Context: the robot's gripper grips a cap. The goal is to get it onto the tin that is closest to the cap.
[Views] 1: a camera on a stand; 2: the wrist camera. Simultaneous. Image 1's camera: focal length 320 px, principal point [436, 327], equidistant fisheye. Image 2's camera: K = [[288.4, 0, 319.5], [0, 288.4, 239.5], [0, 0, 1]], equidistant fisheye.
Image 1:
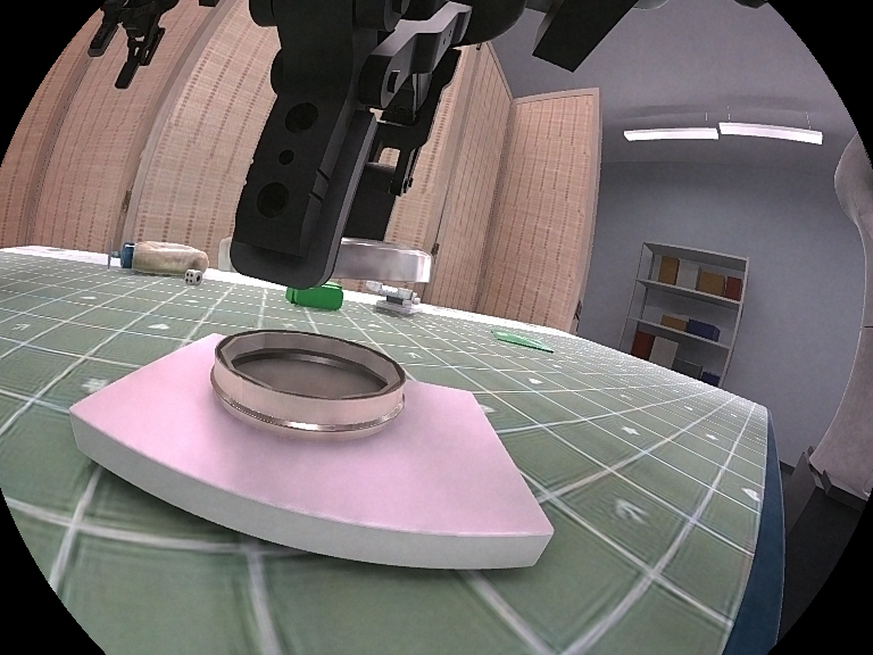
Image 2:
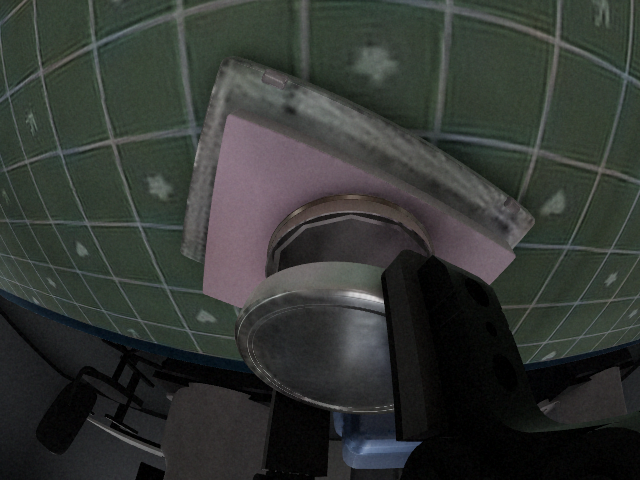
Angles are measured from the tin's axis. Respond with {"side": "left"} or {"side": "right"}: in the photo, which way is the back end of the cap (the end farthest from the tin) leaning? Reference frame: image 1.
{"side": "left"}
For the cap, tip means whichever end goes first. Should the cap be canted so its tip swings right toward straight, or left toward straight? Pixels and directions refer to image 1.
Left
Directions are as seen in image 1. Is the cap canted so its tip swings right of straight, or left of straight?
Right
